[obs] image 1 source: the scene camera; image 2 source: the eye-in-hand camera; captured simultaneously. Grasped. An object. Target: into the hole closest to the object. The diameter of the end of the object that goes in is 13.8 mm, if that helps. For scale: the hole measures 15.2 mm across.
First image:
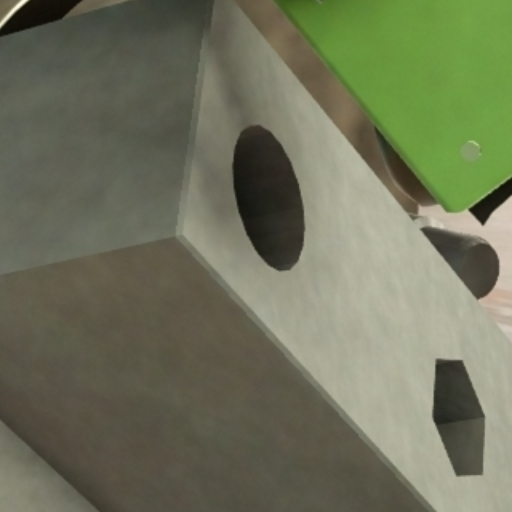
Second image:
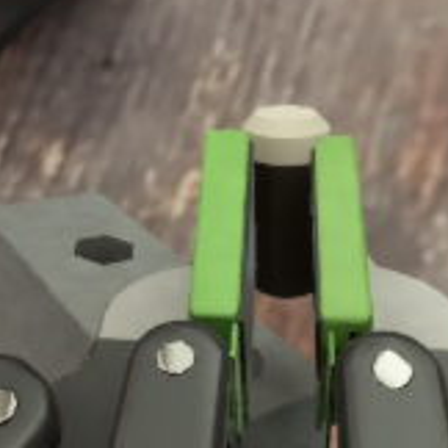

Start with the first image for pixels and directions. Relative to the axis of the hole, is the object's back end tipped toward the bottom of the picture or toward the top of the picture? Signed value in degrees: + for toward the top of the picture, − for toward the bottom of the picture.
0.3

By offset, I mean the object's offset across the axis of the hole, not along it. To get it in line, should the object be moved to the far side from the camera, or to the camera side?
To the far side from the camera, 9.4 mm.

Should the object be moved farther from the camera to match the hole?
Yes

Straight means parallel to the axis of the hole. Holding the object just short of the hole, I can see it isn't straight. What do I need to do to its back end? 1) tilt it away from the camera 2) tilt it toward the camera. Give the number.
2

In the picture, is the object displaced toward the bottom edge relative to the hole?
No
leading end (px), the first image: [390, 140]
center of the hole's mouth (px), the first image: [269, 197]
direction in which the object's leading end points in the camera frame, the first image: [-0.86, 0.23, 0.45]
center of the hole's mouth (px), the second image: [222, 358]
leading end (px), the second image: [285, 284]
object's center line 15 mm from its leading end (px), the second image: [285, 199]
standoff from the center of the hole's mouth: 18.1 mm
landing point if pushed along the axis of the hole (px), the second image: [270, 381]
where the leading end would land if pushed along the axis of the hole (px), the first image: [222, 179]
